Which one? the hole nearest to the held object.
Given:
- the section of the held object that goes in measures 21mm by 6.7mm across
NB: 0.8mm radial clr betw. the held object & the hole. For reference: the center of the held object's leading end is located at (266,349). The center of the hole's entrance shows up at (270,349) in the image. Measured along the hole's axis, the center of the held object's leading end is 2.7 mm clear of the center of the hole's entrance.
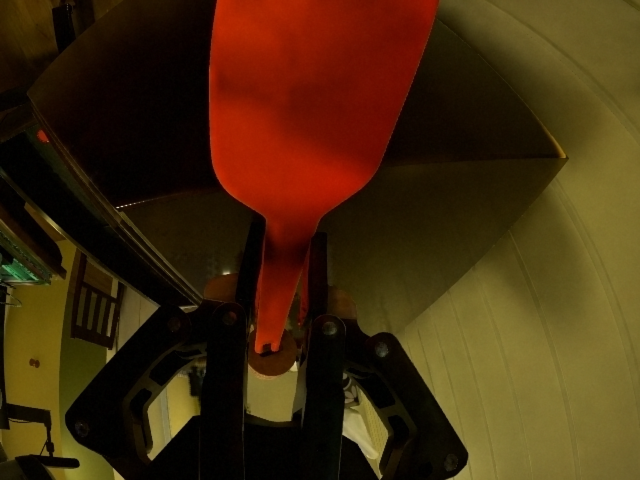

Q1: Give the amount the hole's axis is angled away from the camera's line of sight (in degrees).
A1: 11
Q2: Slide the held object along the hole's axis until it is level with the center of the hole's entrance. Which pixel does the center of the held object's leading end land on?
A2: (266,349)
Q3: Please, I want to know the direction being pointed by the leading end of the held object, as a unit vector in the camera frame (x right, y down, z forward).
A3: [-0.21, 0.62, 0.76]
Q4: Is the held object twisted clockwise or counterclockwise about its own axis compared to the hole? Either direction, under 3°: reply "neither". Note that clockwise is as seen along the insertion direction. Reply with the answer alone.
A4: clockwise
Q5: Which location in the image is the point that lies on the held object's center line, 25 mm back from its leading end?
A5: (268,340)
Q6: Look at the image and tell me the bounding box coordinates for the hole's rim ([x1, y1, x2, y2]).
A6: [258, 342, 283, 357]
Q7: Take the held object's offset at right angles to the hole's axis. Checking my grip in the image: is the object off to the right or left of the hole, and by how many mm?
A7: Left, 4 mm
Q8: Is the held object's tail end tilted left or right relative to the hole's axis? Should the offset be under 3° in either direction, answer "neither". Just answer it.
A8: neither
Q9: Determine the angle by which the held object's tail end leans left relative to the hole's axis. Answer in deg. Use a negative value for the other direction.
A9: +1
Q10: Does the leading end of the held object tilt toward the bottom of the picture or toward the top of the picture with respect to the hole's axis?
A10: down
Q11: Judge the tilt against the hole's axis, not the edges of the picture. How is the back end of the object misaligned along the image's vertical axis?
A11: Tilted up
